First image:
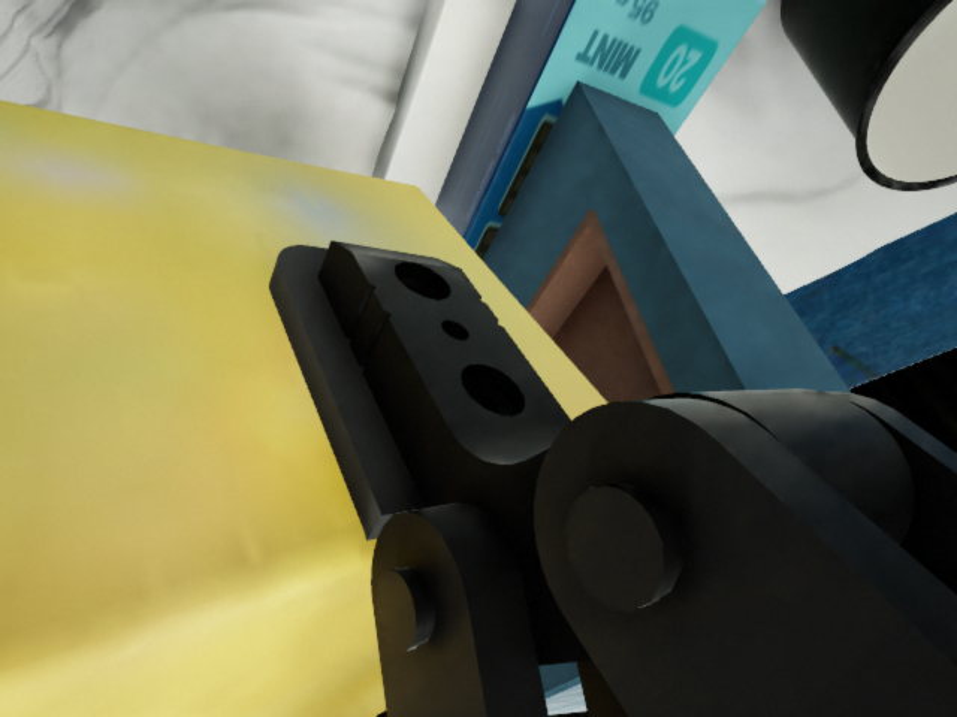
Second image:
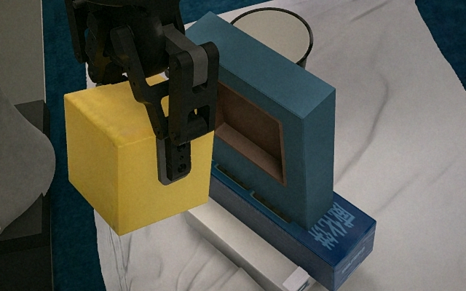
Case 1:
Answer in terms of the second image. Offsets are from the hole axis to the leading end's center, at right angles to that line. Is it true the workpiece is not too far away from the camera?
Yes
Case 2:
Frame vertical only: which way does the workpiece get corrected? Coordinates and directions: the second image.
Toward the bottom
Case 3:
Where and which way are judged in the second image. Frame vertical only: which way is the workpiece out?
Toward the top
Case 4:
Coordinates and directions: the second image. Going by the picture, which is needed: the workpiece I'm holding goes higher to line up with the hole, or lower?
lower
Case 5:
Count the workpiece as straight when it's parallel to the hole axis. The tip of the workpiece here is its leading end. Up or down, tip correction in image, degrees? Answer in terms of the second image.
Up 18.9°
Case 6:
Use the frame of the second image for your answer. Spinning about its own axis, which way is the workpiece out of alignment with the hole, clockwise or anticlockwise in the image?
It's out anticlockwise.
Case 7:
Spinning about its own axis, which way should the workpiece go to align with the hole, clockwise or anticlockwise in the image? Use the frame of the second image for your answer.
It should go clockwise.
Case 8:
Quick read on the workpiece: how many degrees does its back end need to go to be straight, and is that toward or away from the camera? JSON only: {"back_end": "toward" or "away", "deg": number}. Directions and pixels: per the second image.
{"back_end": "away", "deg": 14.0}
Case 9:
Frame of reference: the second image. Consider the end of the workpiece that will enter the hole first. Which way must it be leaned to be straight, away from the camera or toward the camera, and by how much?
Toward the camera, 14.0°
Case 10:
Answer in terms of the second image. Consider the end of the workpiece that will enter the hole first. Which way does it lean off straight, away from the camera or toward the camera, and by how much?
Away from the camera, 14.0°
